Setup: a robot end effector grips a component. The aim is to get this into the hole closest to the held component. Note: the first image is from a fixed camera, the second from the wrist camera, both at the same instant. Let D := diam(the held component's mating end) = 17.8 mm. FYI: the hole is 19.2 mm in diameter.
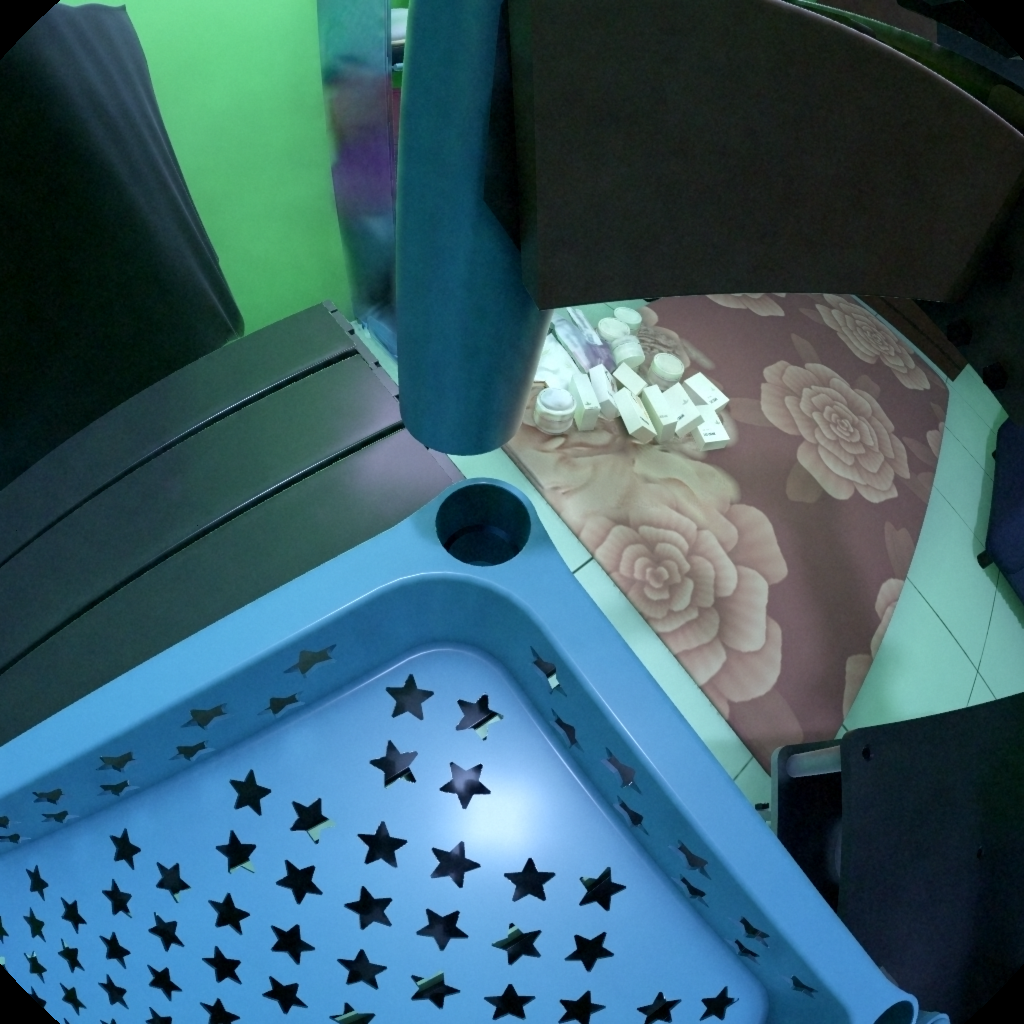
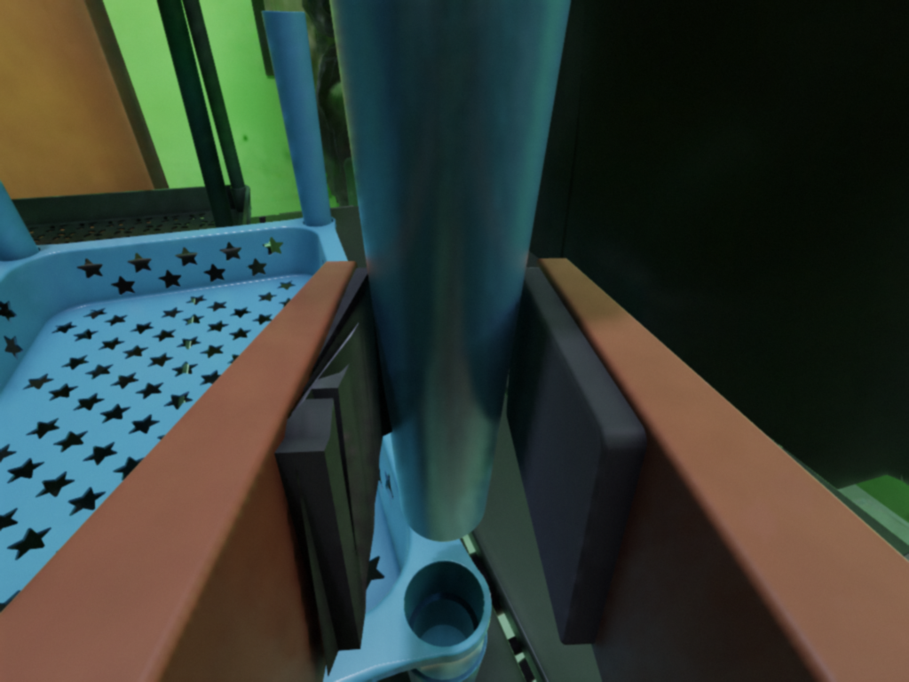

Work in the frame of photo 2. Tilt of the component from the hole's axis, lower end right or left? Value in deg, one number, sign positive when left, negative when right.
0
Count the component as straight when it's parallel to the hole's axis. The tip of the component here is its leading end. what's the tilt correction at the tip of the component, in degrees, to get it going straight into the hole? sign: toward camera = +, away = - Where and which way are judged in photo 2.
+4°
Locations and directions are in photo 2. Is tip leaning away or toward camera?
away
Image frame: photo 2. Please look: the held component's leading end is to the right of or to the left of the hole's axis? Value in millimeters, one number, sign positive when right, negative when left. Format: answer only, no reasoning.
-0.5
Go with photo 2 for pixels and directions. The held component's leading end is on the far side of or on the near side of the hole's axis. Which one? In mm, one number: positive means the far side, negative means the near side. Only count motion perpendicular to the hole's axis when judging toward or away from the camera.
4.7
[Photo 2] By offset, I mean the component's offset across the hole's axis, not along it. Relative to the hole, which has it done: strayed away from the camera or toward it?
away
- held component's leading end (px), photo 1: (461, 413)
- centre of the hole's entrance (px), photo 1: (483, 522)
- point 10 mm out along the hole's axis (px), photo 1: (485, 495)
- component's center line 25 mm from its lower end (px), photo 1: (481, 256)
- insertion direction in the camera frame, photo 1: [-0.09, 0.52, 0.85]
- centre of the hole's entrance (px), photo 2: (444, 600)
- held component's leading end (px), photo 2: (443, 502)
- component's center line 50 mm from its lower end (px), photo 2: (445, 308)
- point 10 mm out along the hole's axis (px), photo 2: (444, 580)
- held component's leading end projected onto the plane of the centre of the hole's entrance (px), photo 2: (442, 580)
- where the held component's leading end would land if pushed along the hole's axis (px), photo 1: (461, 528)
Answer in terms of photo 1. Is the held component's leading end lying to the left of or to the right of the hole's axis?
left
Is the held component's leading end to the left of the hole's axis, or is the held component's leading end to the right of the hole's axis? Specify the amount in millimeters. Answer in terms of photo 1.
left, 4.4 mm
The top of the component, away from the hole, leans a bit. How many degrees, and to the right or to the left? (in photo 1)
4° to the right
